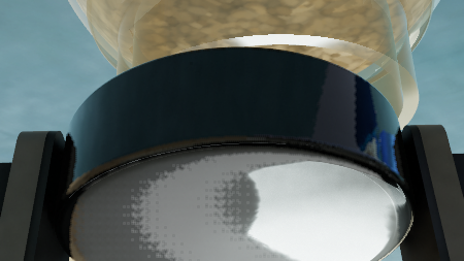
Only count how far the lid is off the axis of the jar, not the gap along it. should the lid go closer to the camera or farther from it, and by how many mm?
closer to the camera, 2.3 mm

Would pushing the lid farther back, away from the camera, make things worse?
Yes

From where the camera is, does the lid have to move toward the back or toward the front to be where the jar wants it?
front

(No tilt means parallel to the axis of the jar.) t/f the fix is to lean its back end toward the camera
false

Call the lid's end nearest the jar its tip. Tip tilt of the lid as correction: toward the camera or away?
As correction, the tip should be tilted 9.2° toward the camera.

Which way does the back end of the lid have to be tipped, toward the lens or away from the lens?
Away from the lens

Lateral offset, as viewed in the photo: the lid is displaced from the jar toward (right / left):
Left

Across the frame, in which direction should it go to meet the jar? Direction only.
right
